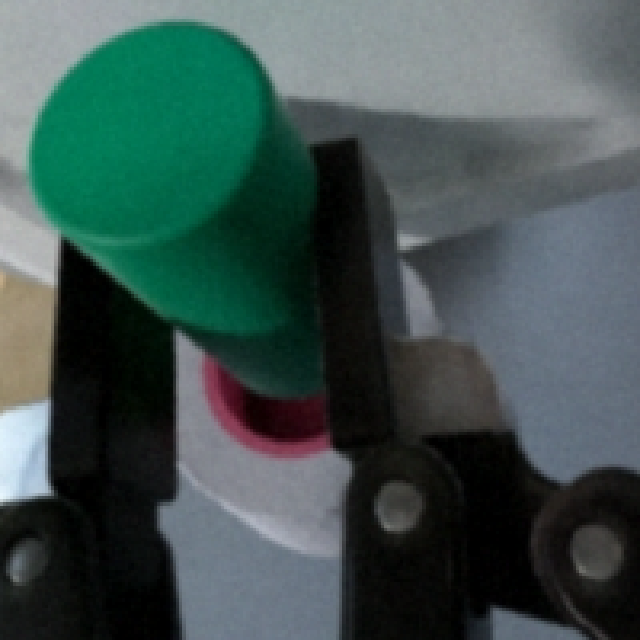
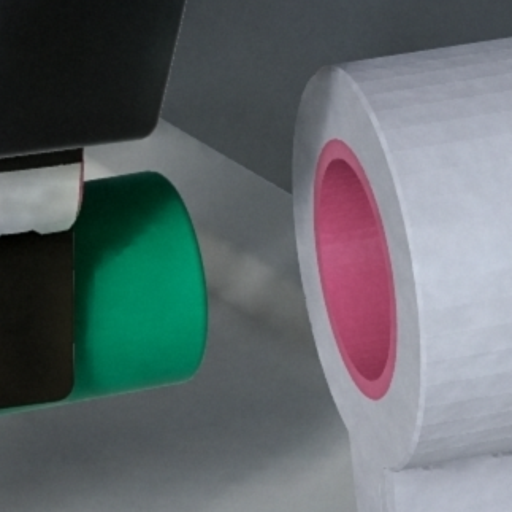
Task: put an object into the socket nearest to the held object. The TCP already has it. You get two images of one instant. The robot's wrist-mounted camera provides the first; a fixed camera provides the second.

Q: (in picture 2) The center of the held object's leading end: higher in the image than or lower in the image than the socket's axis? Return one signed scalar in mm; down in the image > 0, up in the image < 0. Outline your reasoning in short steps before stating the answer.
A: Leading end at (174, 275), socket at (354, 269)
Gap along the axis ≈ 23.6 mm
Pushed straight in, it lands at (340, 247)
Its miss has a component of 24.0 px up in the image
Scale that way ≈ 7.39 px/mm
Offset = 24.0 / 7.39 = 3.2 mm
=> -3.2
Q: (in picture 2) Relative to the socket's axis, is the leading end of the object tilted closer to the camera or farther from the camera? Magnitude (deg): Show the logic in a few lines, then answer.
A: Leading end at (174, 275)
10 mm back along its center line: (103, 287)
If it were straight, that would be at (102, 287)
The difference has a component of 1.2 px closer to the camera
At about 1.7 px/mm, that's 1.2 / 1.7 = 0.7 mm
Its tail end leans asin(0.7 / 10) = 4° that way, so its leading end points farther from the camera
=> 4° farther
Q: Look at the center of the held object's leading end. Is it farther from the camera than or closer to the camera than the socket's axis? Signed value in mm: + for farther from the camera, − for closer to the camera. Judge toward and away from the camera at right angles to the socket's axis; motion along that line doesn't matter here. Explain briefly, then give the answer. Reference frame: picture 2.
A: Picture 2: leading end at (174, 275), socket at (354, 269)
Picture 1: leading end at (298, 311), socket at (295, 357)
Let g be the gap along the axis, d the offset away from picture 2's camera, and s the offset downward in picture 2
s ≈ -3.2 mm
In picture 2 it looks 24.0 mm out along the axis: 0.96 g + 0.28 d = 24.0
In picture 1 it looks 4.5 mm across the axis (right is positive): 1.0 d + 0.09 s = 4.5
Solving: g = 23.6 mm, d = 4.8 mm
=> 4.8
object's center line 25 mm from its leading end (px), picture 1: (250, 252)
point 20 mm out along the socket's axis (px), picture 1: (269, 318)
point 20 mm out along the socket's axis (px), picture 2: (212, 293)
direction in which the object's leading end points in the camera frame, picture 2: [0.91, -0.16, 0.38]
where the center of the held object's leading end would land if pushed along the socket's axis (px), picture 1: (326, 358)
